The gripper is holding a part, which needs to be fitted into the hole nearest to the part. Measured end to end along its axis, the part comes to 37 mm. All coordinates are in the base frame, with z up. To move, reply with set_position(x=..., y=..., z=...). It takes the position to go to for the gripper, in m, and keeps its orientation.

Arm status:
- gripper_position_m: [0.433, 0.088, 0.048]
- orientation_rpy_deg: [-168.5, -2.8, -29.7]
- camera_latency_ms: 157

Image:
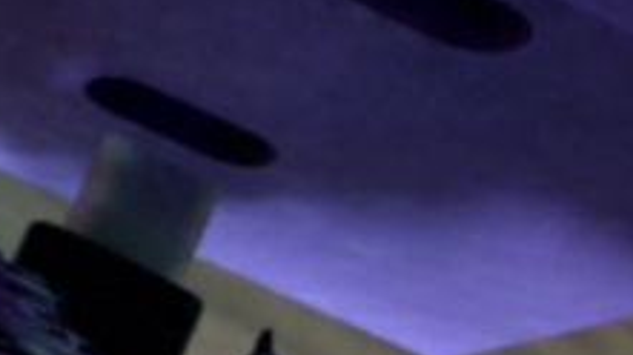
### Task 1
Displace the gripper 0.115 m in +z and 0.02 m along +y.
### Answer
set_position(x=0.433, y=0.108, z=0.163)

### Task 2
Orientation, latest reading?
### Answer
[-168.5, -2.8, -29.7]
